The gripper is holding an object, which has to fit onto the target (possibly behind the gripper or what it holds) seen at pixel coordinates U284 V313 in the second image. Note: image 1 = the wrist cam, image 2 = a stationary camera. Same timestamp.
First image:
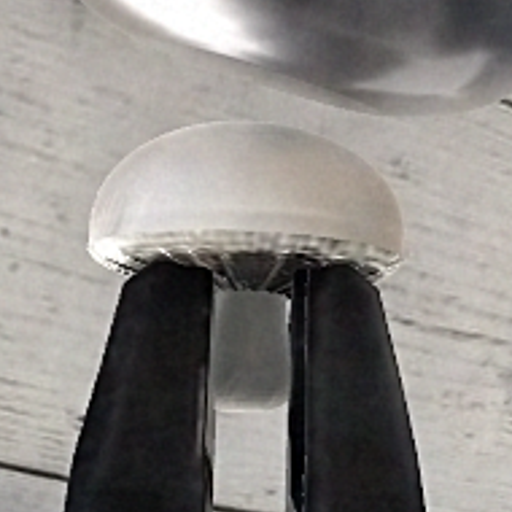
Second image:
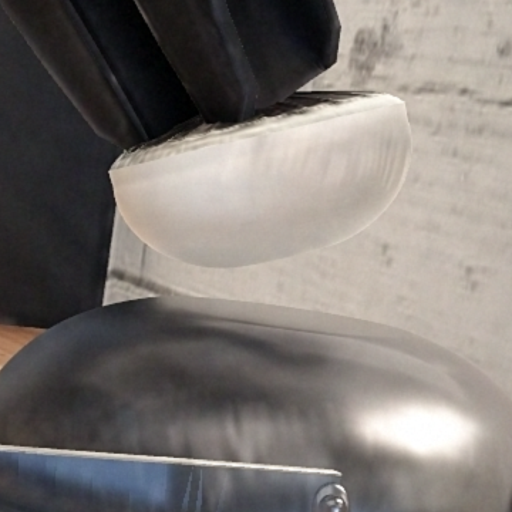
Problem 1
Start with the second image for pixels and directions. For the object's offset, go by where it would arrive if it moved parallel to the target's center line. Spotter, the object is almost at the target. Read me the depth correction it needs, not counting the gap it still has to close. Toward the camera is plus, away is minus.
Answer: +1.2 mm
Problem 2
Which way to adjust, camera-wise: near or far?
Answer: Near.
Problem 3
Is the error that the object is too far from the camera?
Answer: Yes
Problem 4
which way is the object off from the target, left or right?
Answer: left
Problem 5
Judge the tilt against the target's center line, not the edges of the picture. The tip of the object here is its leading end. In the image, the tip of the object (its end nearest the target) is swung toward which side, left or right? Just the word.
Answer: right
